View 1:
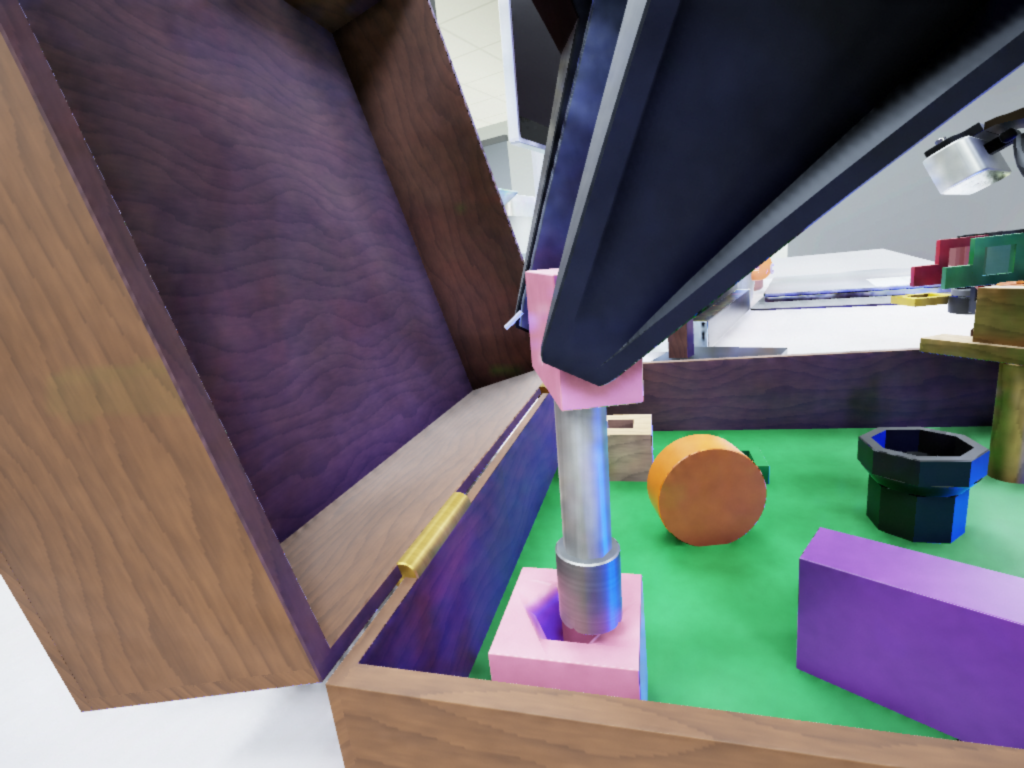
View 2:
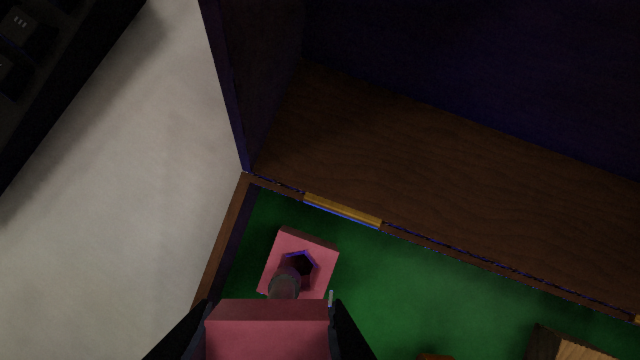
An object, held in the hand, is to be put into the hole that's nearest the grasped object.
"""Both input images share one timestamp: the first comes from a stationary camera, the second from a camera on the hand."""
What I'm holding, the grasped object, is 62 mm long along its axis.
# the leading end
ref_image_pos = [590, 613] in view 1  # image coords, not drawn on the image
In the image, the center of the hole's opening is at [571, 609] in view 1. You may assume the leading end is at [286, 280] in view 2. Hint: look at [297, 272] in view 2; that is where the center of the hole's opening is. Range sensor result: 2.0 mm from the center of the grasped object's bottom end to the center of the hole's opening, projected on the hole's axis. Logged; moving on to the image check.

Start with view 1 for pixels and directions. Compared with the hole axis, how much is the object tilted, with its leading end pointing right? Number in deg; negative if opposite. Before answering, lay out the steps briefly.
Leading end at [590, 613]
30 mm back along its center line: [582, 461]
If it were straight, that would be at [578, 461]
The difference has a component of 4.3 px right
At about 5.93 px/mm, that's 4.3 / 5.93 = 0.7 mm
Its back end leans asin(0.7 / 30) = 1° that way, so its leading end points left
Final answer: -1
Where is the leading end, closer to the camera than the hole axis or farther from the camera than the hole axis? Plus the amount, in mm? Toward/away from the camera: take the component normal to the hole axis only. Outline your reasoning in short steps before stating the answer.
Leading end at [590, 613], hole at [571, 609]
Gap along the axis ≈ 2.0 mm
Pushed straight in, it lands at [591, 622]
Its miss has a component of 13.9 px closer to the camera
Scale that way ≈ 3.65 px/mm
Offset = 13.9 / 3.65 = 3.8 mm
Final answer: 3.8 mm closer
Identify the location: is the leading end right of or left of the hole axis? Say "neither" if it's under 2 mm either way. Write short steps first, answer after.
Leading end at [590, 613], hole at [571, 609]
Gap along the axis ≈ 2.0 mm
Pushed straight in, it lands at [591, 622]
Its miss has a component of 18.6 px right
Scale that way ≈ 5.33 px/mm
Offset = 18.6 / 5.33 = 3.5 mm
Final answer: Right
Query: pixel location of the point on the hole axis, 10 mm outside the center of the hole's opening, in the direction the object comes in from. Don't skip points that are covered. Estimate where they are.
[567, 564]
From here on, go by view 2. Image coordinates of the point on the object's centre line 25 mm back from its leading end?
[280, 299]
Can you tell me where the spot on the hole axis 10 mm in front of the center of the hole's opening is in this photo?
[296, 277]
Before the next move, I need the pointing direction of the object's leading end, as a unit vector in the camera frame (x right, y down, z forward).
[-0.01, 0.00, 1.00]
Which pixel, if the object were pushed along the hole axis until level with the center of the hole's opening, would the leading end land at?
[287, 279]
